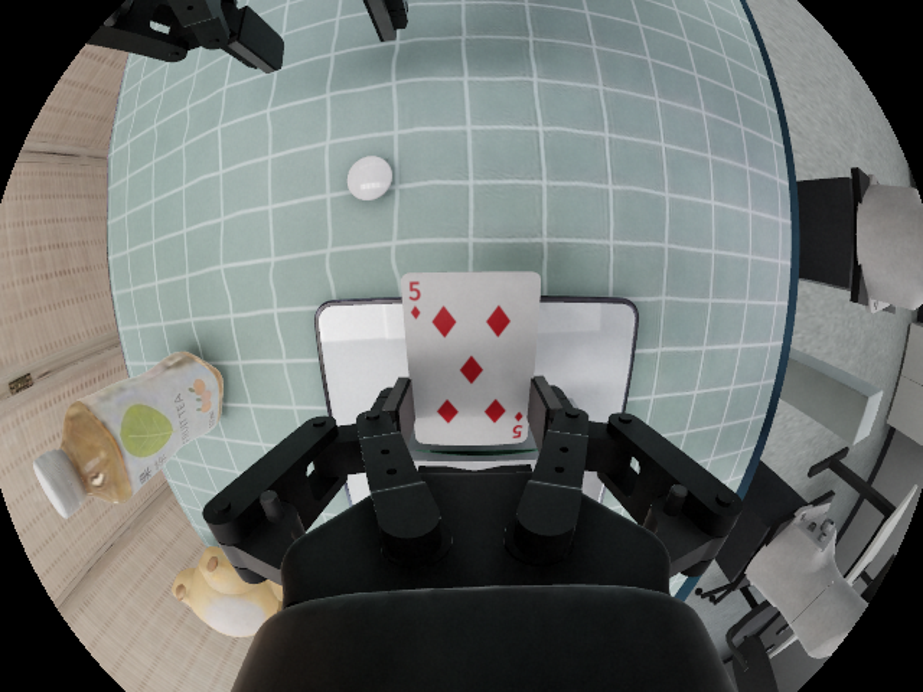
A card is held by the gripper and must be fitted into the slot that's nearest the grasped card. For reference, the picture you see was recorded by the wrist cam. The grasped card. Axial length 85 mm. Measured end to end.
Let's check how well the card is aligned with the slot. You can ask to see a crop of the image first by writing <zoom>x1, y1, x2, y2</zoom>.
<zoom>280, 210, 590, 520</zoom>
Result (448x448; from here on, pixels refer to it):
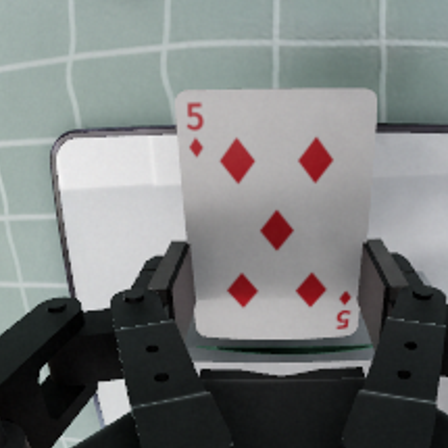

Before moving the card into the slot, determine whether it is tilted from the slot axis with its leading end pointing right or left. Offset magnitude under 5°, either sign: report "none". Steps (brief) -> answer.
Leading end at (277, 337)
50 mm back along its center line: (277, 207)
If it were straight, that would be at (277, 198)
The difference has a component of 0.6 px right
At about 3.34 px/mm, that's 0.6 / 3.34 = 0.2 mm
Its rear end leans asin(0.2 / 50) = 0° that way
Final answer: none

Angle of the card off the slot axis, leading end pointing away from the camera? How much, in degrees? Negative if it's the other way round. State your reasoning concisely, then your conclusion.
Leading end at (277, 337)
50 mm back along its center line: (277, 207)
If it were straight, that would be at (277, 198)
The difference has a component of 6.7 px toward the camera
At about 0.97 px/mm, that's 6.7 / 0.97 = 6.9 mm
Its rear end leans asin(6.9 / 50) = 8° that way, so its leading end points away from the camera
Final answer: 8

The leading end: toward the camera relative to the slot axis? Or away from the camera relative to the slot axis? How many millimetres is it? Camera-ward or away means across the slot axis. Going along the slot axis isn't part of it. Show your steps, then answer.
Leading end at (277, 337), slot at (295, 350)
Gap along the axis ≈ 6.9 mm
Pushed straight in, it lands at (277, 354)
Its miss has a component of 3.5 px toward the camera
Scale that way ≈ 1.58 px/mm
Offset = 3.5 / 1.58 = 2.2 mm
Final answer: Toward, 2.2 mm

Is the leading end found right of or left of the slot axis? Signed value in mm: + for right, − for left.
-6.6

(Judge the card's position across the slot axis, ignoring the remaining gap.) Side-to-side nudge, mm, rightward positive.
6.6 mm
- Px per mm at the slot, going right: 2.8
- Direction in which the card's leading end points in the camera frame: [0.01, 0.91, 0.40]
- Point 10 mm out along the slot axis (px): (296, 327)
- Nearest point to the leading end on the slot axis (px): (296, 334)
